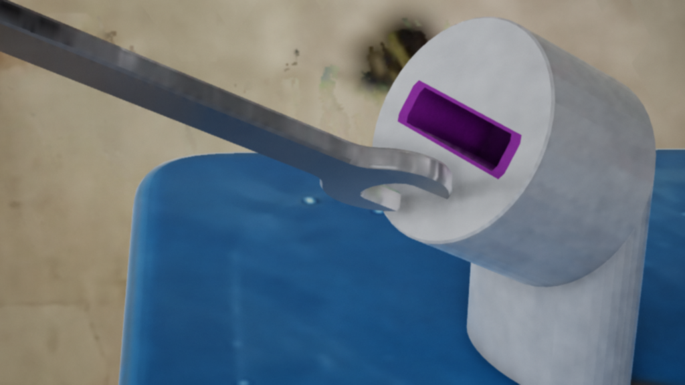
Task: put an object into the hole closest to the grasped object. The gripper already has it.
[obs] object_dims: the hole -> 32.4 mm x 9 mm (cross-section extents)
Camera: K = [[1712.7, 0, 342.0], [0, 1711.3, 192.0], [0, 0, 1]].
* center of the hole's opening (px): (457, 128)
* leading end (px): (424, 195)
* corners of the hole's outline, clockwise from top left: (422, 86), (513, 135), (493, 172), (404, 121)
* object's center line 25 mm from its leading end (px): (343, 163)
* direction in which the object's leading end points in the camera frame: [0.71, 0.27, 0.65]
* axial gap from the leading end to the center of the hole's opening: 1.7 mm
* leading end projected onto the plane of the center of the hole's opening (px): (429, 198)
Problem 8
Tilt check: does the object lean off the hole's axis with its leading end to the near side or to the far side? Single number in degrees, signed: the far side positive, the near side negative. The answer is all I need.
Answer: -1
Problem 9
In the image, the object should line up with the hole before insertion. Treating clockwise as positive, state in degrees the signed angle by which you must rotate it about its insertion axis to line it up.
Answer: +33°
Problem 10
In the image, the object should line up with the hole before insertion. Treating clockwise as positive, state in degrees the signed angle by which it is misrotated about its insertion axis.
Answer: -33°
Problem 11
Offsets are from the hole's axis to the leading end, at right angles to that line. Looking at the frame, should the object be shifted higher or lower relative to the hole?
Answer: Higher
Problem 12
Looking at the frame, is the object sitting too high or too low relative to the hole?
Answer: Too low
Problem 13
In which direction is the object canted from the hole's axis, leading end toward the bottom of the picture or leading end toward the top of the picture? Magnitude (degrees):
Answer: 1° up
